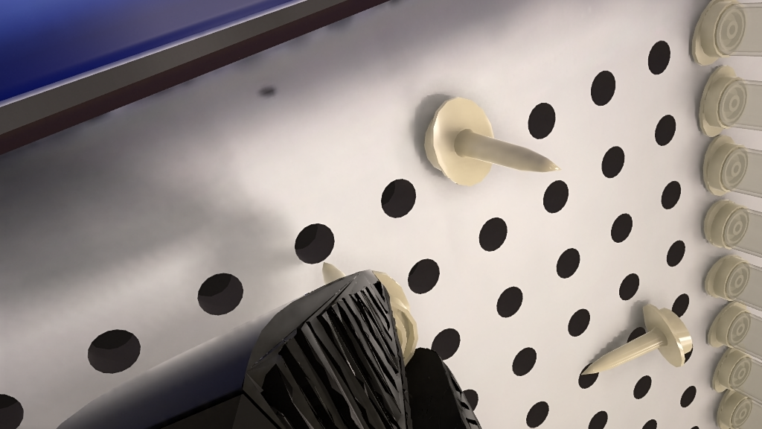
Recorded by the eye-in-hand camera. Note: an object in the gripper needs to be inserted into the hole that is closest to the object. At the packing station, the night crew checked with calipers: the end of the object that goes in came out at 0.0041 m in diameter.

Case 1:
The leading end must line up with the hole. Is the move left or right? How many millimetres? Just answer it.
left, 0.5 mm
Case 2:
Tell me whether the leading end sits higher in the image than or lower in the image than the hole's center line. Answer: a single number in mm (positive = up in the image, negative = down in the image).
-3.4
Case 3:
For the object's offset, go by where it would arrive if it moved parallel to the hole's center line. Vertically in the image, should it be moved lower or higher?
Higher
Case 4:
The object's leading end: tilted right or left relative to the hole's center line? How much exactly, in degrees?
right, 9°
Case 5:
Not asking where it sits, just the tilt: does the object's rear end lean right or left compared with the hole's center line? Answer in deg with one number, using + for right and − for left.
-9
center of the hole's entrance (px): x=315, y=243
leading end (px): x=323, y=262
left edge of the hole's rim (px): x=294, y=247
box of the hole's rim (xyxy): [294, 223, 334, 264]
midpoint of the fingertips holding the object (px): x=383, y=322
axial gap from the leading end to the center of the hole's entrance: 3.8 mm
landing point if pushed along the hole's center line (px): x=317, y=256
